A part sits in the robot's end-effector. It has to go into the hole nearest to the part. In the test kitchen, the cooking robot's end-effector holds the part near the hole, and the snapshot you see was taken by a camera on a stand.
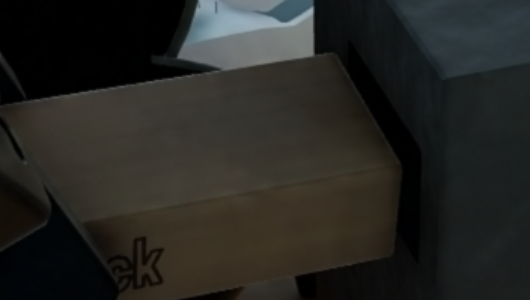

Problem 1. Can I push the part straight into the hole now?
No. Swing the part's back end 3 deg away from the camera, pivoting on its leading end. Roll it 5 deg counterclockwise, as seen from its back end. Then slide it straight in.
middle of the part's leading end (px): [364, 152]
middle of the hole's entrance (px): [382, 149]
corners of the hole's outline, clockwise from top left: [348, 37], [421, 150], [418, 266], [348, 148]
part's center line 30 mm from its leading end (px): [133, 193]
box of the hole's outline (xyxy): [348, 37, 421, 266]
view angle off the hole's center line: 74 deg
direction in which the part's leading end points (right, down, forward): [0.91, -0.15, 0.39]
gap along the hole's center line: 2.5 mm
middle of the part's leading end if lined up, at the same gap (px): [364, 153]
